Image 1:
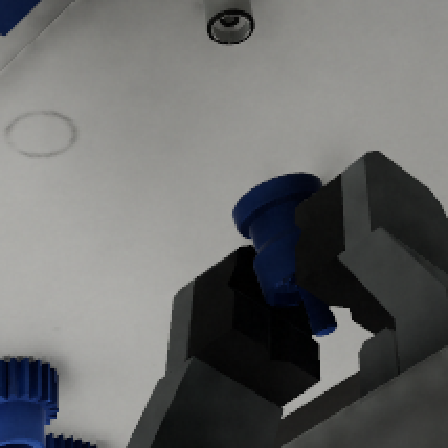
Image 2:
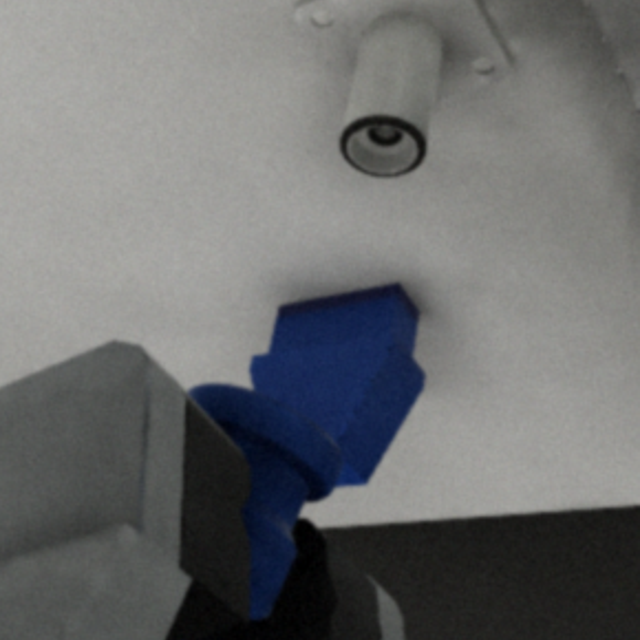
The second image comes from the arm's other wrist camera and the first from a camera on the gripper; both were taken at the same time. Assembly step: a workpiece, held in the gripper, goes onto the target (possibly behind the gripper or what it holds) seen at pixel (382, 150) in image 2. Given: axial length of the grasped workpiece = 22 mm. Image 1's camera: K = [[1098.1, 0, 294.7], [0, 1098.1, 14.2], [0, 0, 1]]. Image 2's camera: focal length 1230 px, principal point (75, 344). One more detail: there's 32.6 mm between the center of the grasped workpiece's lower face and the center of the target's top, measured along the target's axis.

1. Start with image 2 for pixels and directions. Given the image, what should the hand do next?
Swing the workpiece's back end 12 deg right and 9 deg to the near side, pivoting on its leading end. Shift the workpiece 5.3 mm right and 1.8 mm to the near side. Then slide it straight on.
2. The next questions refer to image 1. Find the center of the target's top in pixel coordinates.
(231, 29)
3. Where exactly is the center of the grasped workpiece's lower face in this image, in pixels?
(276, 196)
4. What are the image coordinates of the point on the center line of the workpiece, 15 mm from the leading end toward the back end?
(310, 284)
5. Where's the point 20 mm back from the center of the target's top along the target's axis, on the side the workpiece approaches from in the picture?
(247, 116)
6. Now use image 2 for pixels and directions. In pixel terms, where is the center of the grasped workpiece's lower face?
(264, 426)
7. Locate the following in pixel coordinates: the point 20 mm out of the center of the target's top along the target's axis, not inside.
(351, 311)
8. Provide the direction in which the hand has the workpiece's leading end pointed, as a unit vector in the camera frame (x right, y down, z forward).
[0.45, -0.83, 0.34]
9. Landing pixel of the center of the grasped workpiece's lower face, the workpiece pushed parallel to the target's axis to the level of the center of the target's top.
(325, 153)
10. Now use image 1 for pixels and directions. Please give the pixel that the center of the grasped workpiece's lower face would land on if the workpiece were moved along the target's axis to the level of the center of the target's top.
(247, 47)
